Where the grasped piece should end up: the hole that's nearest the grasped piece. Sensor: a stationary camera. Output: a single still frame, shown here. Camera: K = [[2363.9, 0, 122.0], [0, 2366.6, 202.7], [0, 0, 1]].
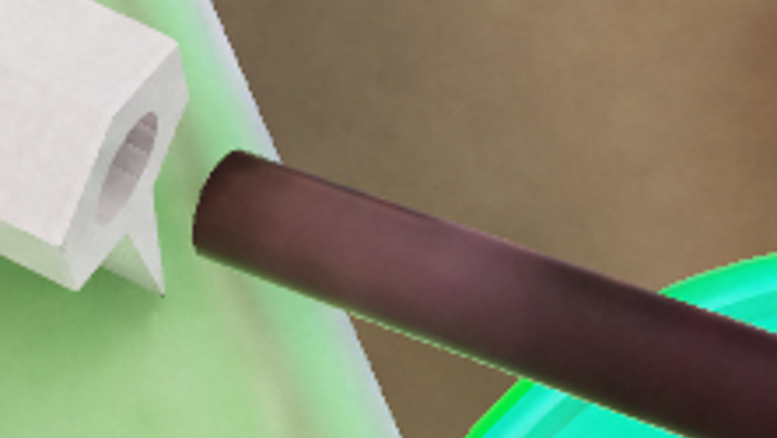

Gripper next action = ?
Swing the grasped piece's back end 5 degrees down in the image and 13 degrees away from the camera, pivoting on its leading end. Move the grasped piece 0.6 mm down in the image and 2.2 mm away from the camera. Then slide it straight in.
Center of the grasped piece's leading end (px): [222, 204]
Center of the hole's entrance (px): [127, 168]
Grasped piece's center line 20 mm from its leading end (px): [498, 303]
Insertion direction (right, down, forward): [-0.87, -0.42, 0.26]
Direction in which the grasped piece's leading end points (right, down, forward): [-0.83, -0.30, 0.46]
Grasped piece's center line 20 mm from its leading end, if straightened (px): [499, 337]
